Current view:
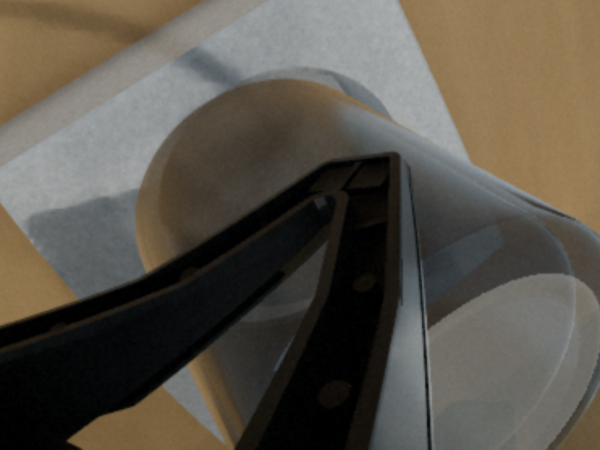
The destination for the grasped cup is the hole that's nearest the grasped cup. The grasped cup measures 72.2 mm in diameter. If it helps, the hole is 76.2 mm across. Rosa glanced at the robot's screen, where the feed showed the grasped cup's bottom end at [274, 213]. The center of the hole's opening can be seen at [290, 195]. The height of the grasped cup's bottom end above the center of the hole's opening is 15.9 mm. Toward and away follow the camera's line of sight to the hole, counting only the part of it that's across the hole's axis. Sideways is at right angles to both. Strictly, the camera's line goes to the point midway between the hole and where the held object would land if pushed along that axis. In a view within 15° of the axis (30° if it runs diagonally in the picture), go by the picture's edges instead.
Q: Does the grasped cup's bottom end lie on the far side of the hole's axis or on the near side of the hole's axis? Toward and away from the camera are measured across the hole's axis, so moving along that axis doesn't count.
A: Near side
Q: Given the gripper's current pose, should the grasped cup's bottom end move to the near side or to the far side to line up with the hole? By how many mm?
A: Far side, 8.7 mm
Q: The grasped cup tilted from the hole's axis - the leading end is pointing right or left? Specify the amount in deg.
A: Left, 1°
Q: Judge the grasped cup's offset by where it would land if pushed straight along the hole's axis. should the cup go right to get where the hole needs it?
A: yes
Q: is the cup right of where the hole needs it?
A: no
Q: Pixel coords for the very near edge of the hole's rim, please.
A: [209, 101]
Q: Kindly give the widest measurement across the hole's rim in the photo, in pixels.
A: 260 px
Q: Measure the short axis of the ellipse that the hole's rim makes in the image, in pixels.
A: 222 px
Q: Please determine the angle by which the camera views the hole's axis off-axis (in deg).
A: 31°
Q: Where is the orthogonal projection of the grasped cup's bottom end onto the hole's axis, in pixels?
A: [312, 217]
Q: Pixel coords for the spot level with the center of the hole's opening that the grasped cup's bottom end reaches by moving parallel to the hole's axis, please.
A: [255, 191]
